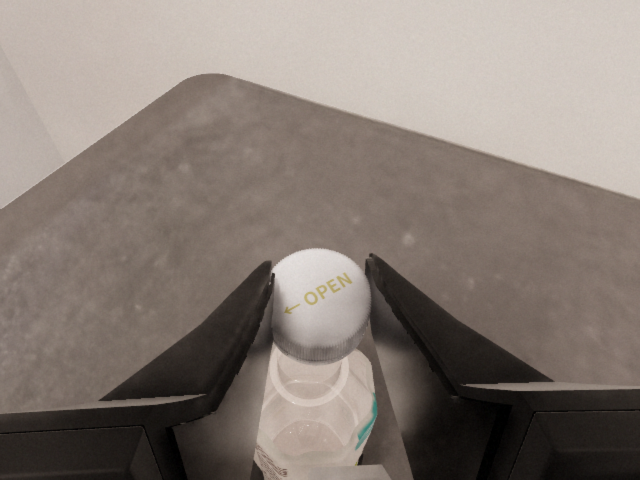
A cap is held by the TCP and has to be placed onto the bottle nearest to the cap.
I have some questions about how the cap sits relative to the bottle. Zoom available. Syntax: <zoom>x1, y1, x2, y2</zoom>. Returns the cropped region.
<zoom>170, 220, 430, 480</zoom>
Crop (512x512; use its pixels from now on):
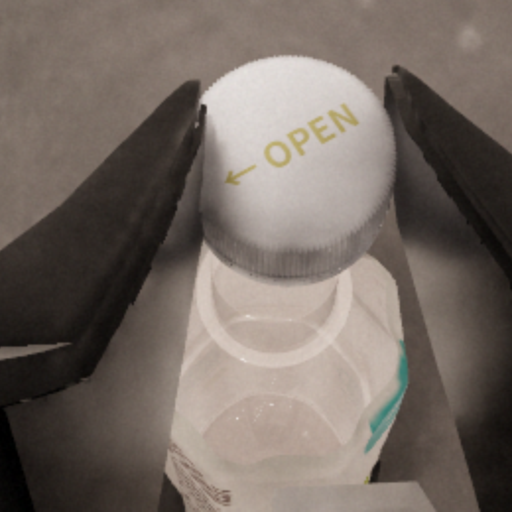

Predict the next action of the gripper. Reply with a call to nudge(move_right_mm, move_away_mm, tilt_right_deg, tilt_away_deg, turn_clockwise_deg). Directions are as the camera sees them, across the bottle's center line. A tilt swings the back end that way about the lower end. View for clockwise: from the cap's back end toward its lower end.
nudge(-1.9, 4.2, 1, 6, 0)
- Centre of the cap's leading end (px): (288, 188)
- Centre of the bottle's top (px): (275, 257)
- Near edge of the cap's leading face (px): (286, 287)
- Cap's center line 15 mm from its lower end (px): (289, 145)
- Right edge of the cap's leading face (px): (387, 190)
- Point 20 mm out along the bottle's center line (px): (276, 206)
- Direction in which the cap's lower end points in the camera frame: [-0.01, 0.55, 0.84]
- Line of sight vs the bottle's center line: 24°
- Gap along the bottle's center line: 34 mm
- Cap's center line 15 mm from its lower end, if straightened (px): (291, 134)
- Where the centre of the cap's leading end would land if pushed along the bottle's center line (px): (285, 279)
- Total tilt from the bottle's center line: 6°
